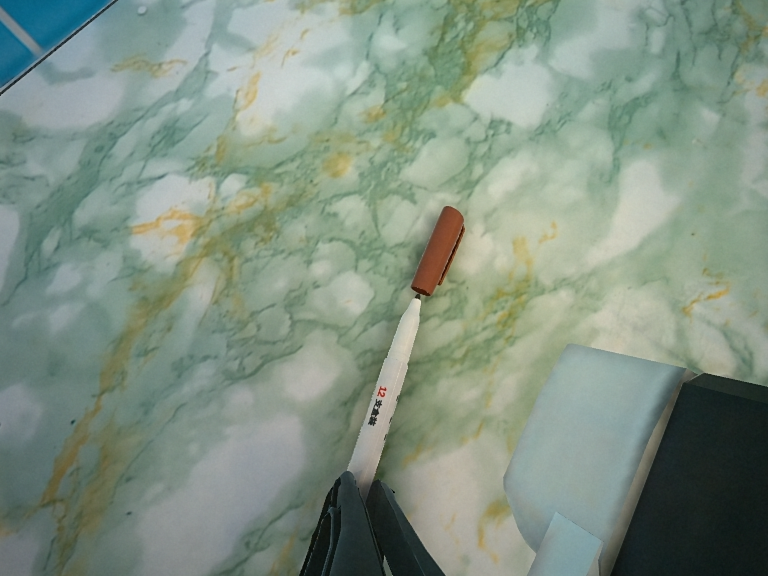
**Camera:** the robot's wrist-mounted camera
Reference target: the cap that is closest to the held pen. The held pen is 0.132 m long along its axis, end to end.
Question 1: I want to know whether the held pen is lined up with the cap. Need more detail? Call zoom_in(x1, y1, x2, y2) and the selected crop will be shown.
zoom_in(360, 260, 460, 360)
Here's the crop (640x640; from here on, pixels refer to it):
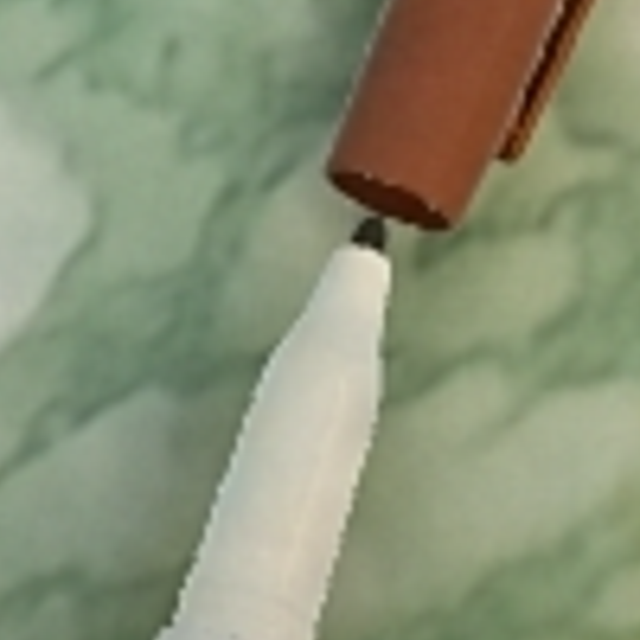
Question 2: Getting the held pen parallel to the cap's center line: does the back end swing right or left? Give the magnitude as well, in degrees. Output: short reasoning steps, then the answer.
Leading end at (377, 216)
20 mm back along its center line: (292, 478)
If it were straight, that would be at (264, 480)
The difference has a component of 24.5 px right
At about 14.99 px/mm, that's 24.5 / 14.99 = 1.6 mm
Its back end leans asin(1.6 / 20) = 5° that way, so its leading end points left
So: 5° left
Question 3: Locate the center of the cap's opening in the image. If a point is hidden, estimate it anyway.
(389, 201)
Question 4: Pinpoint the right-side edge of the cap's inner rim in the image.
(450, 227)
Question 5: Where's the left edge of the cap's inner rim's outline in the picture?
(329, 175)
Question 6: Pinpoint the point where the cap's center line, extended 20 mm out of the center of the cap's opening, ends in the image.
(280, 458)
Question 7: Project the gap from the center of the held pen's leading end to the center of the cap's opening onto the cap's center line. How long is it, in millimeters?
2.5 mm
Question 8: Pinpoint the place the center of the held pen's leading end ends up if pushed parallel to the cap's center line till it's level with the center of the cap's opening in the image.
(391, 183)
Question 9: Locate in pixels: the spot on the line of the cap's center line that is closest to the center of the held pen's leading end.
(376, 233)
